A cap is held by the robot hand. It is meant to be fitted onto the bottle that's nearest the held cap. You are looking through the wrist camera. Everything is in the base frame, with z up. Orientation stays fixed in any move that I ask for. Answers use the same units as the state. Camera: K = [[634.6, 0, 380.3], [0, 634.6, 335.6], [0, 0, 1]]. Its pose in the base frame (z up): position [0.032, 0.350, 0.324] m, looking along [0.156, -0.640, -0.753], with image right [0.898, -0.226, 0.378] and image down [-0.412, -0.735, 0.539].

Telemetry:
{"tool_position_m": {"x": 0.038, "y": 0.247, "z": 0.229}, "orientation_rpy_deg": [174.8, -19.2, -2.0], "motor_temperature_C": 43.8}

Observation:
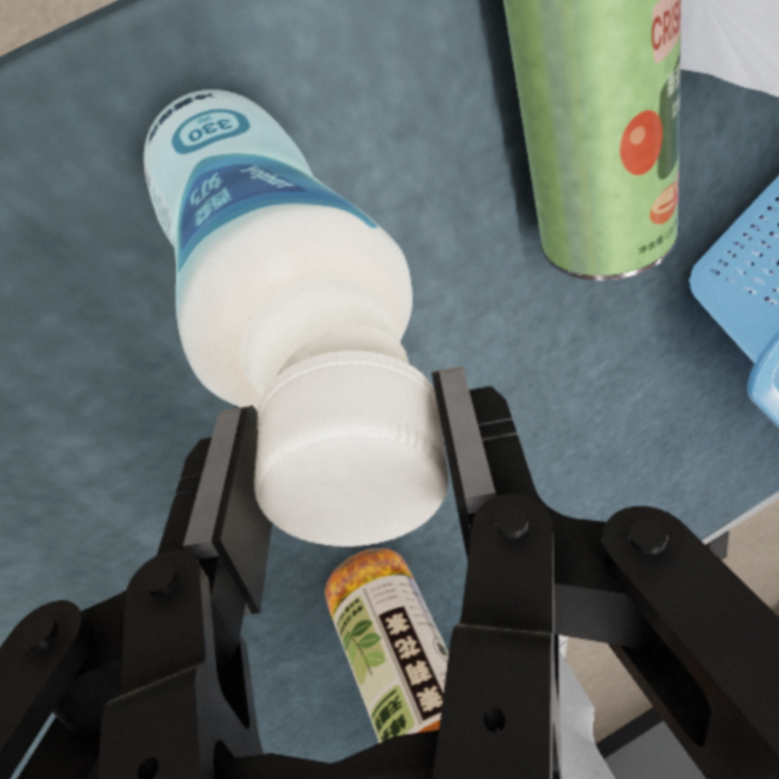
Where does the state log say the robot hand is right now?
{"x": 0.038, "y": 0.247, "z": 0.229}
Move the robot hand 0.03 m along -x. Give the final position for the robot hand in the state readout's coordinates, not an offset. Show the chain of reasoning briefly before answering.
Now at {"x": 0.038, "y": 0.247, "z": 0.229}
Move by {"x": -0.030, "y": 0.000, "z": 0.000}
x: 0.038 - 0.030 = 0.008
y: 0.247 + 0.000 = 0.247
z: 0.229 + 0.000 = 0.229
Final answer: {"x": 0.008, "y": 0.247, "z": 0.229}
